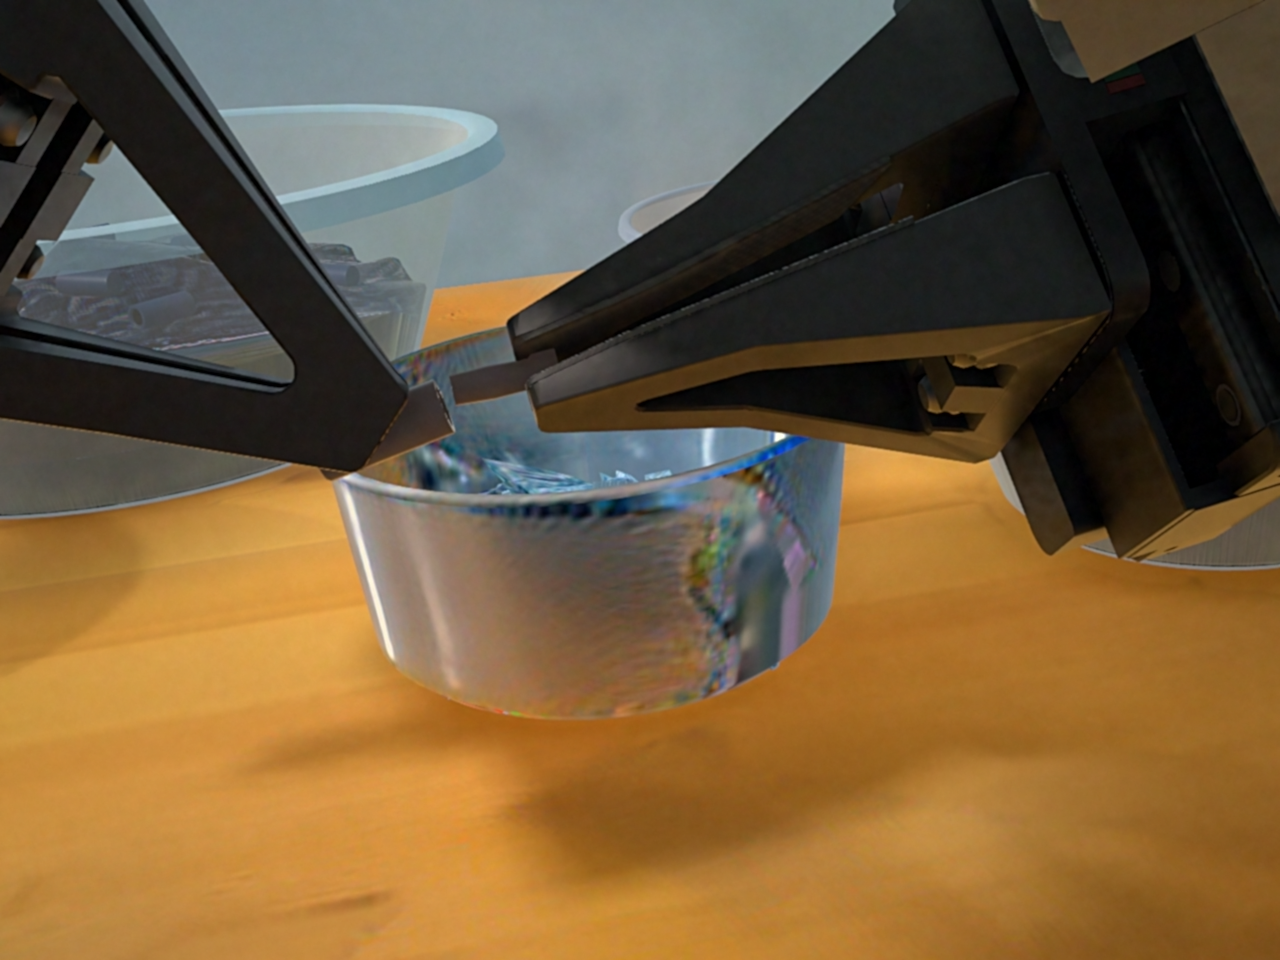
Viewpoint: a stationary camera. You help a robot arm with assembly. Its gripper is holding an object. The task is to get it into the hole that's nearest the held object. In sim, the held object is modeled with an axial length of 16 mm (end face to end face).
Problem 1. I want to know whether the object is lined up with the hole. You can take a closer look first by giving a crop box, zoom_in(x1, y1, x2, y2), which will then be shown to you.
zoom_in(390, 320, 550, 480)
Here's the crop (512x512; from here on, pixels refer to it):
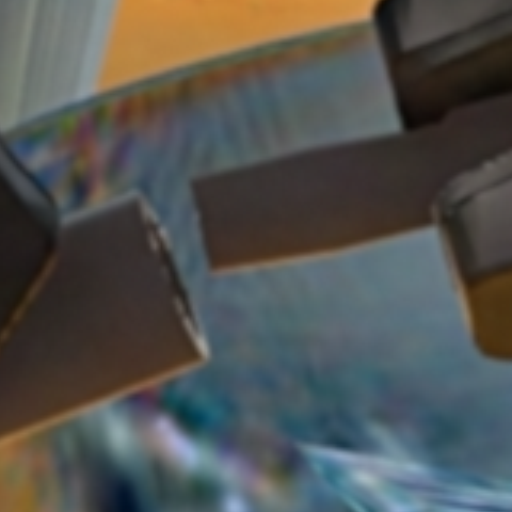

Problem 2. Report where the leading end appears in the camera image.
(199, 226)

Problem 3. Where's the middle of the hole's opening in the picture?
(172, 275)

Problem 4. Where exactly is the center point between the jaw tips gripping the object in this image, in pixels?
(427, 184)

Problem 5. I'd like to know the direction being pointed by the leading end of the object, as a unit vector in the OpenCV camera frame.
[-0.97, 0.22, -0.11]

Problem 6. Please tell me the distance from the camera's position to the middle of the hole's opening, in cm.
22.1 cm

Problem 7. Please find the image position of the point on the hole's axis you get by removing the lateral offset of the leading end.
(211, 260)

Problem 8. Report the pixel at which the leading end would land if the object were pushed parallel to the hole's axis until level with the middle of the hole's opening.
(159, 241)

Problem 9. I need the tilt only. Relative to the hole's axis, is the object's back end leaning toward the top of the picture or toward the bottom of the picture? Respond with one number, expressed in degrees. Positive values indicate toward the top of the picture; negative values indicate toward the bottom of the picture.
-8.6

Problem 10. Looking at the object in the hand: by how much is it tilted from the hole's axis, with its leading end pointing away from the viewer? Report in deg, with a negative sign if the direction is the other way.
-5.2

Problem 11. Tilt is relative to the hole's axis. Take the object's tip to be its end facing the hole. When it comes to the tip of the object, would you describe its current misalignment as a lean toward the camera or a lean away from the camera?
Toward

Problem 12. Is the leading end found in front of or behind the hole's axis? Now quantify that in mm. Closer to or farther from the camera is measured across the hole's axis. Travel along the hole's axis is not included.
Behind, 0.6 mm
